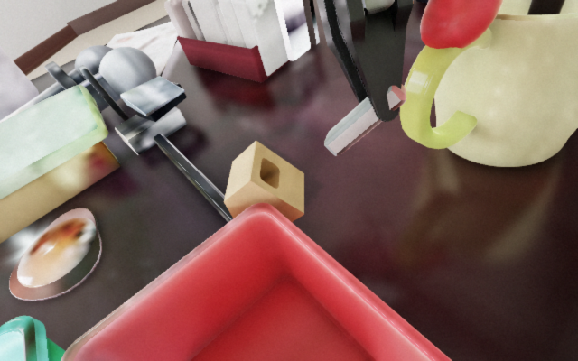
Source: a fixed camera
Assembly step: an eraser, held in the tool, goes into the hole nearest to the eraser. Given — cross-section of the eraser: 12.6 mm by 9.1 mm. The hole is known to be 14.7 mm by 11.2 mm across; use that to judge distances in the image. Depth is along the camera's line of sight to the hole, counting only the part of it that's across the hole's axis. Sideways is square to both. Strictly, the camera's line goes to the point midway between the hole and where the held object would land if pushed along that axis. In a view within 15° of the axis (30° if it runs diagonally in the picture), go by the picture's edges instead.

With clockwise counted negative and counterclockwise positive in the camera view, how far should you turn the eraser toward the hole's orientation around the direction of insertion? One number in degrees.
+19°
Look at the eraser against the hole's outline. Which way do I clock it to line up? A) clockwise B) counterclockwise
B
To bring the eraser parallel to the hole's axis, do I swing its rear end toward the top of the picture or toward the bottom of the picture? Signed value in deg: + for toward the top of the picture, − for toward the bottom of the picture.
-4
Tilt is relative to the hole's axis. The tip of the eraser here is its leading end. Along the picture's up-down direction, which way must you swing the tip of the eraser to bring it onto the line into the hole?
Upward
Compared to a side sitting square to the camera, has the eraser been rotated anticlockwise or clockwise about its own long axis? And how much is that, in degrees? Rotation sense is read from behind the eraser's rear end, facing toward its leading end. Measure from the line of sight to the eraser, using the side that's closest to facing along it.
13 degrees anticlockwise
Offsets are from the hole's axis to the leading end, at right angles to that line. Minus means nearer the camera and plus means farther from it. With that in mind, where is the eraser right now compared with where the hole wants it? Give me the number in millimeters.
+5.5 mm
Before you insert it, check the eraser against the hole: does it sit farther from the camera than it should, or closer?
Farther
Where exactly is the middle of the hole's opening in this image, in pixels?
(270, 173)
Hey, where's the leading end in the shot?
(331, 146)
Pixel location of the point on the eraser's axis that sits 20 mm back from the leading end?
(367, 115)
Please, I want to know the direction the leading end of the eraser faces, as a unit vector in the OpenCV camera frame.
[-0.62, 0.54, 0.57]
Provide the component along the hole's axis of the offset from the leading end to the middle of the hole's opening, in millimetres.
30.0
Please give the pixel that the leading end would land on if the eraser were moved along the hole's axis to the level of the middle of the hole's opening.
(284, 180)
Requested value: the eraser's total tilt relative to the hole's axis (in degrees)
4
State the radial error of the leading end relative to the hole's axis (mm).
8.7
